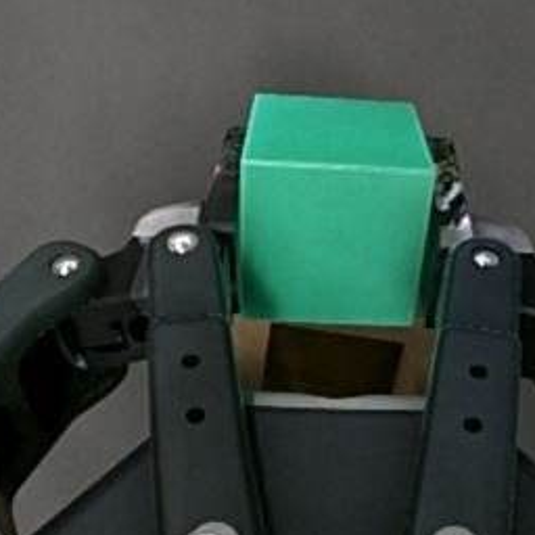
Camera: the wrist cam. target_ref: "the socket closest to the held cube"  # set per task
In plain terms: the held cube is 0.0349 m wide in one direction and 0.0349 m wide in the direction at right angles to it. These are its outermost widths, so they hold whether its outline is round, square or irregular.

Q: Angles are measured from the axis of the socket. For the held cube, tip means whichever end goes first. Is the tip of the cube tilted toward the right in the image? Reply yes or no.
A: yes
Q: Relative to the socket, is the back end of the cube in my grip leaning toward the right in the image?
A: No
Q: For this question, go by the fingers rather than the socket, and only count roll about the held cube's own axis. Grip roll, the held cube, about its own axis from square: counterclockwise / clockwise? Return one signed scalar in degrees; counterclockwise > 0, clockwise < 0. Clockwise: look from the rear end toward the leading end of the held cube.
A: 1.8
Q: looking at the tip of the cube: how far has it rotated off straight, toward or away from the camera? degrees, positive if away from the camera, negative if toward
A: +11.0°
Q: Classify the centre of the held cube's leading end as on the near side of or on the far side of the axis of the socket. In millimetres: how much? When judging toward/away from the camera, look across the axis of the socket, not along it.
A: 5.6 mm to the near side
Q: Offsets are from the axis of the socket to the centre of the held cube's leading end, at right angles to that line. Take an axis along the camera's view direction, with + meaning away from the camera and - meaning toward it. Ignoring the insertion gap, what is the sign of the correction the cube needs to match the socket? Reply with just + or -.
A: +
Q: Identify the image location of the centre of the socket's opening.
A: [339, 367]
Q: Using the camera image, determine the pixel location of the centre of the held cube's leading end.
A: [325, 275]
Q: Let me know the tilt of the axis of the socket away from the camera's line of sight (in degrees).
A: 60.1
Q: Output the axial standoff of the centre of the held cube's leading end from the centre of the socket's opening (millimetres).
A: 25.3
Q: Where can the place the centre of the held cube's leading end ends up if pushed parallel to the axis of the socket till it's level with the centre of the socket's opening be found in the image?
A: [306, 372]
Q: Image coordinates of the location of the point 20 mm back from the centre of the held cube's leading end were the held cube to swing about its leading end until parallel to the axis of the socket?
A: [342, 189]
